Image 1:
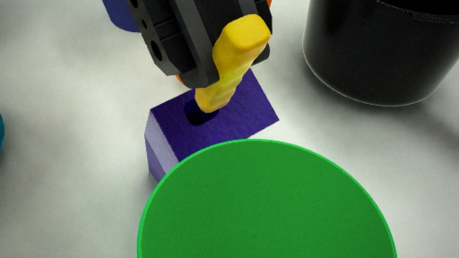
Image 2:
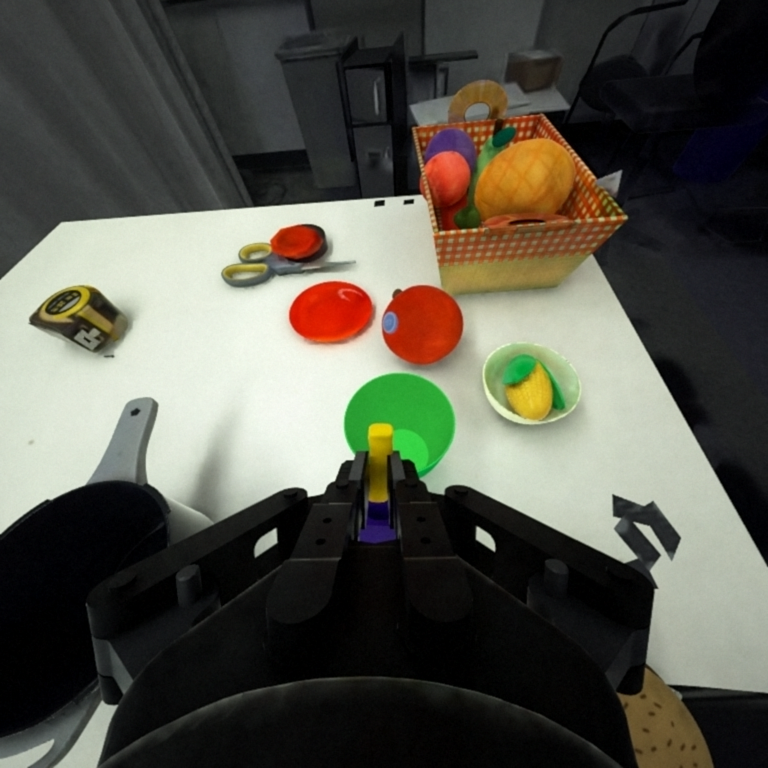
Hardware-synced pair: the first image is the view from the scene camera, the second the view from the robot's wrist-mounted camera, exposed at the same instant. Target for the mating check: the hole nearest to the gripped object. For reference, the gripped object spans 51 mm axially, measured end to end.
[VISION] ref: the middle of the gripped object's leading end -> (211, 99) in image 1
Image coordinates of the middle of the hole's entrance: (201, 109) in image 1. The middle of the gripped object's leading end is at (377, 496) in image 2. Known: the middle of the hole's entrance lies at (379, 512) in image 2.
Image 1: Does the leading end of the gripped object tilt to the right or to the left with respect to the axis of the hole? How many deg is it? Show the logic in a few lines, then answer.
Leading end at (211, 99)
50 mm back along its center line: (247, 31)
If it were straight, that would be at (251, 48)
The difference has a component of 3.7 px to the left
At about 3.78 px/mm, that's 3.7 / 3.78 = 1.0 mm
Its rear end leans asin(1.0 / 50) = 1° that way, so its leading end points to the right
Answer: 1° right

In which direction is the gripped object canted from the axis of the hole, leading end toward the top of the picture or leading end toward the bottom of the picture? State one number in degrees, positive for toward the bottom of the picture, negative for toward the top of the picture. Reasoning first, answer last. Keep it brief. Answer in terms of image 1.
Leading end at (211, 99)
50 mm back along its center line: (247, 31)
If it were straight, that would be at (251, 48)
The difference has a component of 16.6 px toward the top of the picture
At about 3.67 px/mm, that's 16.6 / 3.67 = 4.5 mm
Its rear end leans asin(4.5 / 50) = 5° that way, so its leading end points toward the bottom of the picture
Answer: 5

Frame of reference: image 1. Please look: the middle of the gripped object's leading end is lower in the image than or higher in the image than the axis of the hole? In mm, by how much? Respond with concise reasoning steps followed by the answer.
Leading end at (211, 99), hole at (201, 109)
Gap along the axis ≈ 13.3 mm
Pushed straight in, it lands at (204, 108)
Its miss has a component of 1.6 px toward the top of the picture
Scale that way ≈ 2.41 px/mm
Offset = 1.6 / 2.41 = 0.7 mm
Answer: 0.7 mm higher

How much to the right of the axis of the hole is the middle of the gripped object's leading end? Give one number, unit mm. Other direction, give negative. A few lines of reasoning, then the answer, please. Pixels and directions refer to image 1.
Leading end at (211, 99), hole at (201, 109)
Gap along the axis ≈ 13.3 mm
Pushed straight in, it lands at (204, 108)
Its miss has a component of 3.3 px to the right
Scale that way ≈ 2.45 px/mm
Offset = 3.3 / 2.45 = 1.3 mm
Answer: 1.3
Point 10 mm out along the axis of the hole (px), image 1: (206, 103)
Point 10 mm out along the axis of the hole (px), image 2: (380, 500)
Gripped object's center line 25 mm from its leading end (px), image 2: (379, 466)
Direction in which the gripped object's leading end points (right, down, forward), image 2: [-0.04, 0.85, 0.53]
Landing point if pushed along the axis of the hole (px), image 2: (376, 512)

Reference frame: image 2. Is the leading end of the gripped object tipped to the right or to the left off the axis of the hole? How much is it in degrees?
1° right

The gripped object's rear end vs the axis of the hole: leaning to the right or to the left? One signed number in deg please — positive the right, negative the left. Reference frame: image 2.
-1
